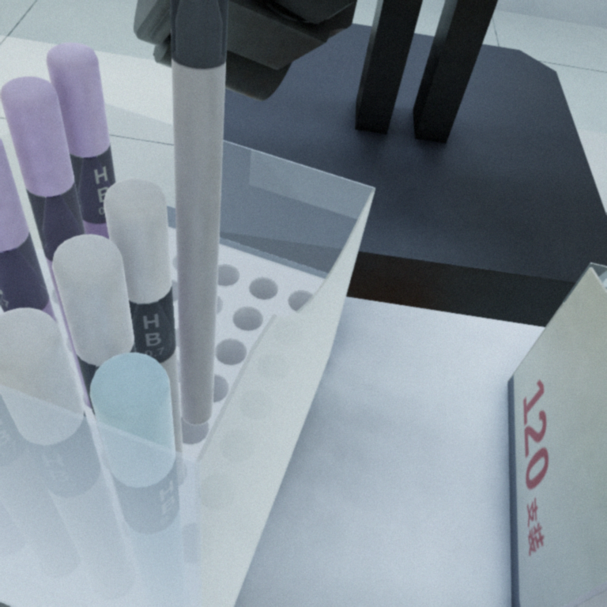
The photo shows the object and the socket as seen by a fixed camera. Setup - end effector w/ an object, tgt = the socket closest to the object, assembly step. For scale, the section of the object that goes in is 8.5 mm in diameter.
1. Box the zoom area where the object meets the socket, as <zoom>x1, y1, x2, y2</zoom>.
<zoom>110, 320, 260, 470</zoom>
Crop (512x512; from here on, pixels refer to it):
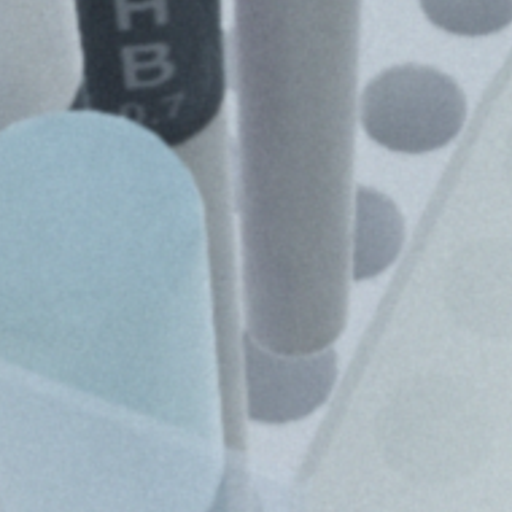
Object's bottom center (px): (296, 320)
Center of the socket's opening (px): (277, 368)
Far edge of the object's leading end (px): (294, 276)
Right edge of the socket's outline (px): (339, 364)
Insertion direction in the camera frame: [-0.12, 0.63, 0.77]
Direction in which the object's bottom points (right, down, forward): [-0.12, 0.71, 0.70]
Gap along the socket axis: 3 mm
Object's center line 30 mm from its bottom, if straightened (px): (291, 105)
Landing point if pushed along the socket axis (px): (296, 340)
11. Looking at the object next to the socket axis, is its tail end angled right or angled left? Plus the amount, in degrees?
Right, 0.9 degrees
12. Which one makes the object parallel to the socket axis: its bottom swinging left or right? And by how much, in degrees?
Right, 0.9 degrees
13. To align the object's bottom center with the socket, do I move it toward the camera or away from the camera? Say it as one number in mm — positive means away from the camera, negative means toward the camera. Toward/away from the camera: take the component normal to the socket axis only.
-2
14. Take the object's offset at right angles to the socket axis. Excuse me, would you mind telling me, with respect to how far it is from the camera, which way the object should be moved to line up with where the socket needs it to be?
Nearer the camera
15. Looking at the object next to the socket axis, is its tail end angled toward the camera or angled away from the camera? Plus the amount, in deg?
Away, 5.9 degrees
